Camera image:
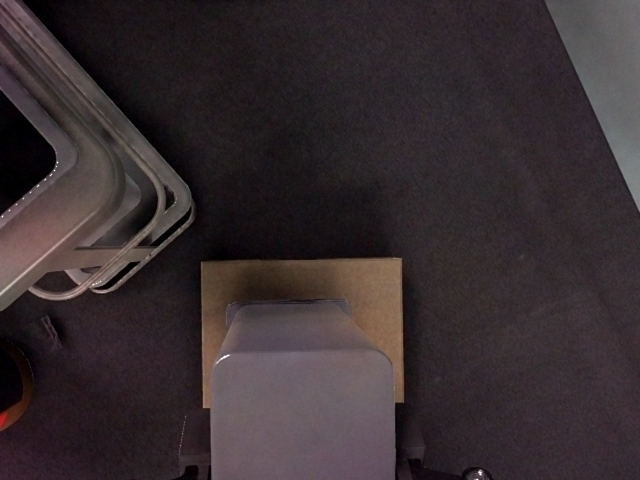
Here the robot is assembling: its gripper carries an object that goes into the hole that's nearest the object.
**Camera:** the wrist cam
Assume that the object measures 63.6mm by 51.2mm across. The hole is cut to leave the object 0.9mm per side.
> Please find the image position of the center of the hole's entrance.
(287, 373)

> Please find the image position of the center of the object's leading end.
(290, 376)

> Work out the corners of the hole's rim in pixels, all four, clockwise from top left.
(225, 300), (345, 298), (348, 445), (228, 450)

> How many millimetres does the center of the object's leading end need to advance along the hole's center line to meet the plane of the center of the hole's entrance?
Unclear from nearly end-on: roughly 1 to 32 mm. A look from the side would settle it.

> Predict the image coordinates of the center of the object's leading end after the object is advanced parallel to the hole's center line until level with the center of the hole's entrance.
(288, 367)

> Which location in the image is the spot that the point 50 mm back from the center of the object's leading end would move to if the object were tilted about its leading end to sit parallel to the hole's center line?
(295, 405)

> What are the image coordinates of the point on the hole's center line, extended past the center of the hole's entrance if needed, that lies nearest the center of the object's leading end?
(289, 383)

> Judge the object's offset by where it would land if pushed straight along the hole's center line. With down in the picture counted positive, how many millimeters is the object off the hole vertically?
-2.6 mm

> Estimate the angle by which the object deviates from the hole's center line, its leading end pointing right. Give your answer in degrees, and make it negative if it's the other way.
0

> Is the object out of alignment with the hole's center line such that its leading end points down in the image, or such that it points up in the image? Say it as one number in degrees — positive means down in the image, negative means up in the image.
0

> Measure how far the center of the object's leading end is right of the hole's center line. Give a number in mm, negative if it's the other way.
+0.5
